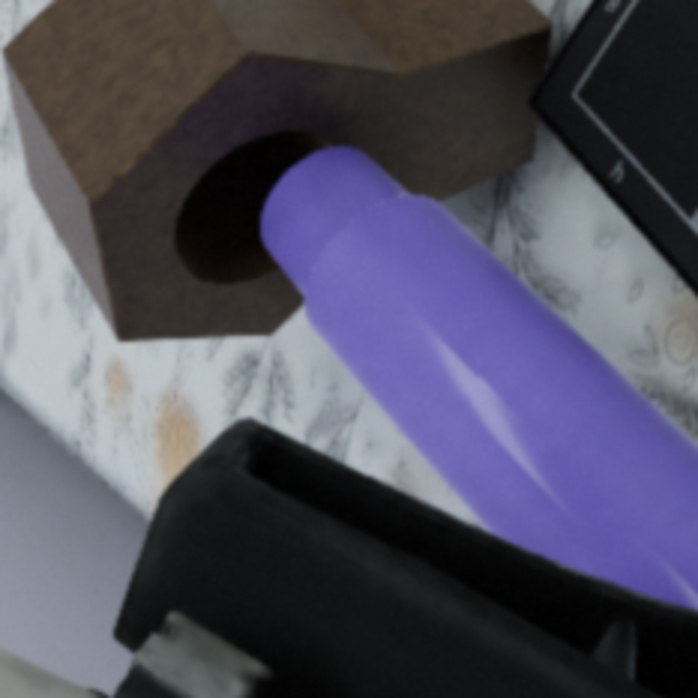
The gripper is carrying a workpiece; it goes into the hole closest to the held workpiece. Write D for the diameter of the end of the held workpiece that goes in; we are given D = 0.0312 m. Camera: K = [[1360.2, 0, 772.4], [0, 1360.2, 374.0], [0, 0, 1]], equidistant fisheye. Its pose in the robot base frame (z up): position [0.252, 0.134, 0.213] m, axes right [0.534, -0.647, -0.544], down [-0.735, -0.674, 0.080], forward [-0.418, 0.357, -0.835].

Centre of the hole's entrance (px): (260, 209)
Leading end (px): (315, 201)
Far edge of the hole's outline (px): (296, 255)
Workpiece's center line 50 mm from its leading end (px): (480, 375)
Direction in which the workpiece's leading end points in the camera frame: [-0.70, -0.63, 0.35]
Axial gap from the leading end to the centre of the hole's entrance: 7 mm
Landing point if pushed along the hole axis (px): (297, 177)
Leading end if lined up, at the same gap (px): (278, 233)
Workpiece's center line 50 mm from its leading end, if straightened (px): (465, 390)

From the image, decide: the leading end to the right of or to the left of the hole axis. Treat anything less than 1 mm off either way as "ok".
Right

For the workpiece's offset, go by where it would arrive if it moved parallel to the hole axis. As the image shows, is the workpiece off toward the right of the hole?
Yes

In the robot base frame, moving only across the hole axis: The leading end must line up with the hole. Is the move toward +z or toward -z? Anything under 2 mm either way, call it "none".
+z

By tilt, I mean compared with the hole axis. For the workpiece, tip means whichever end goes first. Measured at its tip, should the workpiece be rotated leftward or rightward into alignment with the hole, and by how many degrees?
Rightward, 4°

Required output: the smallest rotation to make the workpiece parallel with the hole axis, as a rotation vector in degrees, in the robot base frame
[-2, 0, -3]

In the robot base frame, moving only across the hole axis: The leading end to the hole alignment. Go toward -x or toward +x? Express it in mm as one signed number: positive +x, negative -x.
-7

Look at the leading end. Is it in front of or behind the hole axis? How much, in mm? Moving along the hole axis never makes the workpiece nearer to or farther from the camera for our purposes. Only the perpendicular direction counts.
In front, 1 mm

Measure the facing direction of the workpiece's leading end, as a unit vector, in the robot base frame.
[-0.06, 1.00, 0.04]

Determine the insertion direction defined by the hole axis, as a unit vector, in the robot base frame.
[0.00, 1.00, 0.00]
